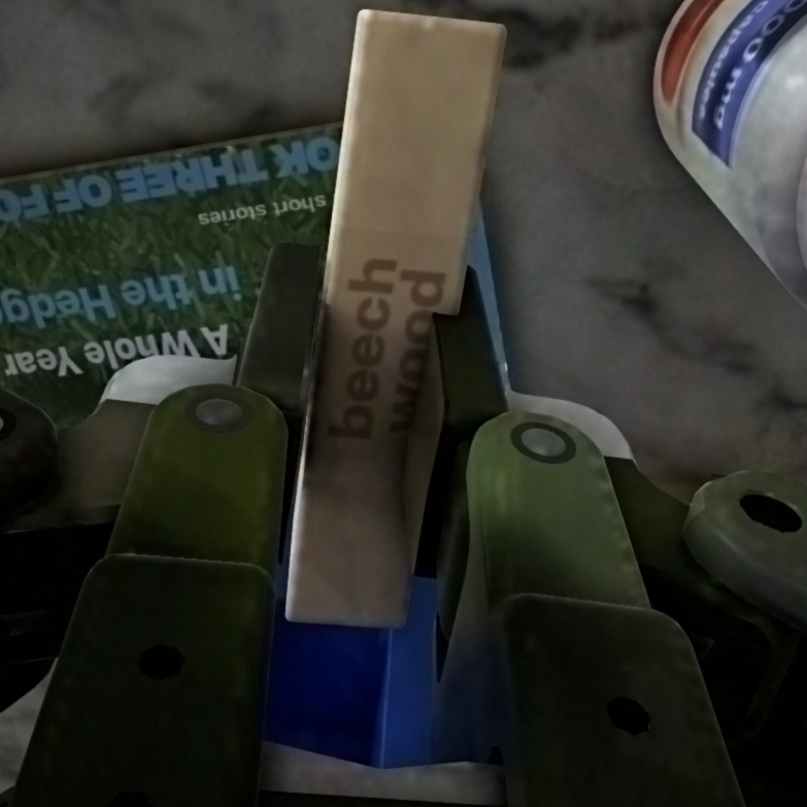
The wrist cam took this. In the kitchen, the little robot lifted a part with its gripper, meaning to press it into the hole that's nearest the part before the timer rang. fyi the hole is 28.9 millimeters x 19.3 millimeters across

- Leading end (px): [344, 572]
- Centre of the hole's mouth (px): [319, 676]
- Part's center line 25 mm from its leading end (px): [363, 404]
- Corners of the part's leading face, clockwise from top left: [293, 520], [394, 528], [405, 633], [284, 624]
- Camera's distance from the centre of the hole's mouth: 14.3 cm
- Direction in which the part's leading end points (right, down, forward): [-0.10, 0.96, 0.27]
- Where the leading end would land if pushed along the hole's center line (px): [334, 646]
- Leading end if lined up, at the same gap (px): [329, 599]
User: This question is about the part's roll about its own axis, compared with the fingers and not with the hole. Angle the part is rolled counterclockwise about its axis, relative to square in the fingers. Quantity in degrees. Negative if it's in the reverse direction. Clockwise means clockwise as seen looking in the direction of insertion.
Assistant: 1
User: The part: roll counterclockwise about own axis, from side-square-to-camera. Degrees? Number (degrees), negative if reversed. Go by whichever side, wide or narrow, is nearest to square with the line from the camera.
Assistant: 4
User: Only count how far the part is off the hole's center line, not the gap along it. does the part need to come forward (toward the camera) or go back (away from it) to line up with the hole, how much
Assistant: forward, 5.9 mm
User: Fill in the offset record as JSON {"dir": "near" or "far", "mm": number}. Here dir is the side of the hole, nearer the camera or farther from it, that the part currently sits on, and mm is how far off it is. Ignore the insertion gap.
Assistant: {"dir": "far", "mm": 5.9}
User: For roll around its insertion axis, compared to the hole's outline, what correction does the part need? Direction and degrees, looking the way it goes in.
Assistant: Clockwise 5°
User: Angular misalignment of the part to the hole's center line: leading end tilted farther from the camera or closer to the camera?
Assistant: Closer
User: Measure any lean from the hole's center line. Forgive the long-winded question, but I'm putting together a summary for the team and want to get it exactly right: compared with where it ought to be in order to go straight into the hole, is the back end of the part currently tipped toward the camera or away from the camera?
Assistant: Away
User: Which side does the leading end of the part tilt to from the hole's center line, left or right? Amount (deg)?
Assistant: 1 degree right
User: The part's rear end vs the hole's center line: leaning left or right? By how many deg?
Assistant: 1 degree left
